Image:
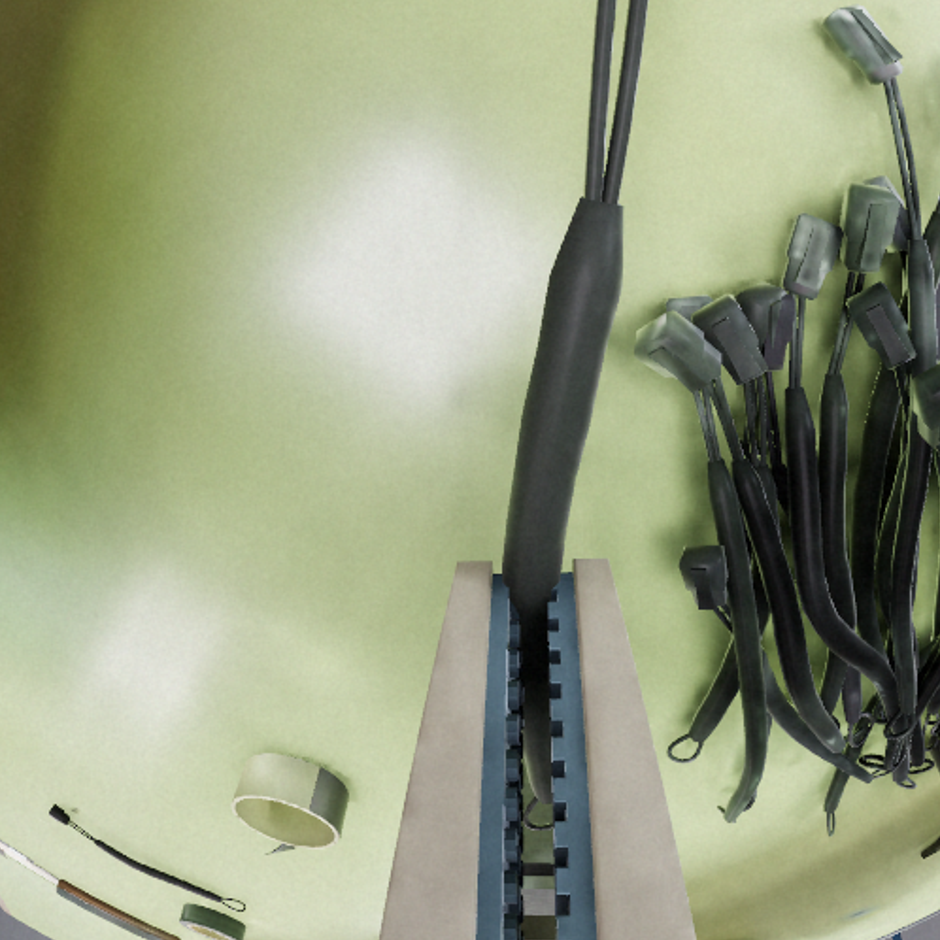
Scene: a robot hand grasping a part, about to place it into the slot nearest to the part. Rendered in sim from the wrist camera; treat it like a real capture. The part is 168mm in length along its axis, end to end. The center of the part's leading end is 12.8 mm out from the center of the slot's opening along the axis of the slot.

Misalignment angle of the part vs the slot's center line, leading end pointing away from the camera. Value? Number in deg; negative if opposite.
6
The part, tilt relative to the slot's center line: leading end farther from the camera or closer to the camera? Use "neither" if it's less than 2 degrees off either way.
farther
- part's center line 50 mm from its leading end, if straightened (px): [552, 705]
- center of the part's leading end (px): [540, 828]
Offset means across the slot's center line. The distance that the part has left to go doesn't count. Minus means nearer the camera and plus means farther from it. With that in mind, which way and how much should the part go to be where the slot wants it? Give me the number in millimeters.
-6.1 mm
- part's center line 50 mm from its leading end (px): [549, 731]
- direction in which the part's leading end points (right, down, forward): [-0.02, 0.76, 0.64]
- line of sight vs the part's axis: 19 degrees
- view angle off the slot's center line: 21 degrees
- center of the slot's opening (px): [537, 869]
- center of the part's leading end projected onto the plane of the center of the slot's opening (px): [538, 848]
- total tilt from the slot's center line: 6 degrees
